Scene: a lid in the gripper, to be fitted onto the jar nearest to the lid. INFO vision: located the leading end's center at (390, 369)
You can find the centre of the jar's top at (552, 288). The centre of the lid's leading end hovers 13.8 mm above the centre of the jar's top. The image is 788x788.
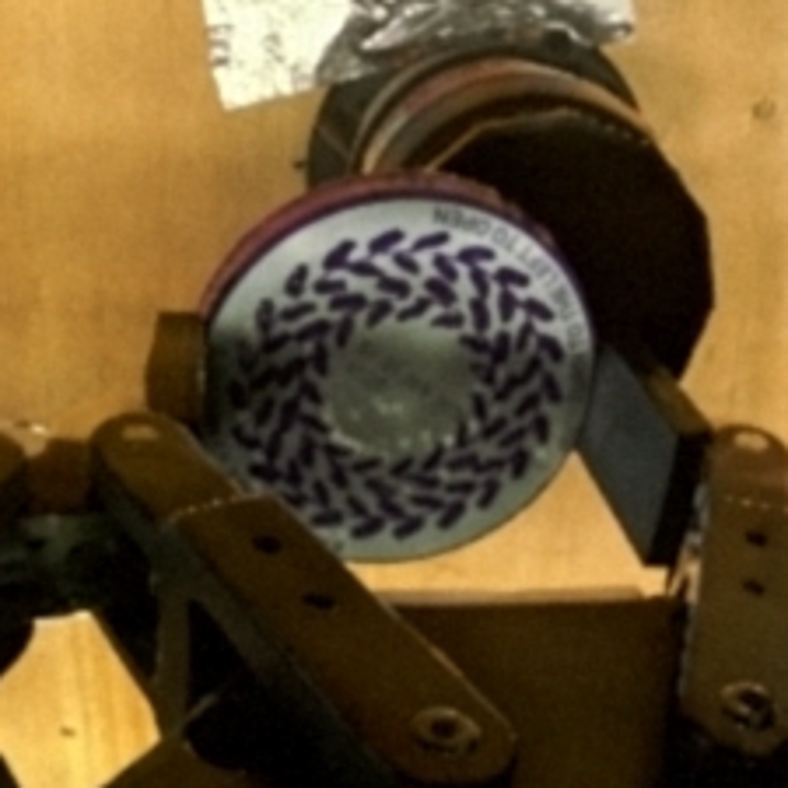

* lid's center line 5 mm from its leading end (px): (395, 383)
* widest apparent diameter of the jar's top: 342 px
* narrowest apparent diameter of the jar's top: 325 px
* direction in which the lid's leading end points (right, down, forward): [0.02, -0.30, 0.95]
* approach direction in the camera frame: [0.19, -0.19, 0.96]
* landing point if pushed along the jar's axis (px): (391, 344)
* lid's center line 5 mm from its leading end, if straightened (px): (390, 380)
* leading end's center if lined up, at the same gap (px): (564, 310)

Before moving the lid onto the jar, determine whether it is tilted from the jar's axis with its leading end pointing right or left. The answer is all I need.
left

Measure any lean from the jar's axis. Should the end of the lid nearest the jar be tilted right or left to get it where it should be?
right

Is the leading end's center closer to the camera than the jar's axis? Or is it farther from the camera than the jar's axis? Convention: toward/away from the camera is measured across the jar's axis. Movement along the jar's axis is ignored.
farther

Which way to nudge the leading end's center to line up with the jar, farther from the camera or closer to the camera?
closer

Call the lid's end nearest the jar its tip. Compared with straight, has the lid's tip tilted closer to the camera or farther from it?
Closer to the camera.

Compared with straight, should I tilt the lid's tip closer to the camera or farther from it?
Farther from the camera.

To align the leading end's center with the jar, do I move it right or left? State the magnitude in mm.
right, 30 mm

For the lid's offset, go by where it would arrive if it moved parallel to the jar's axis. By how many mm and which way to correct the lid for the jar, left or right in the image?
30 mm right
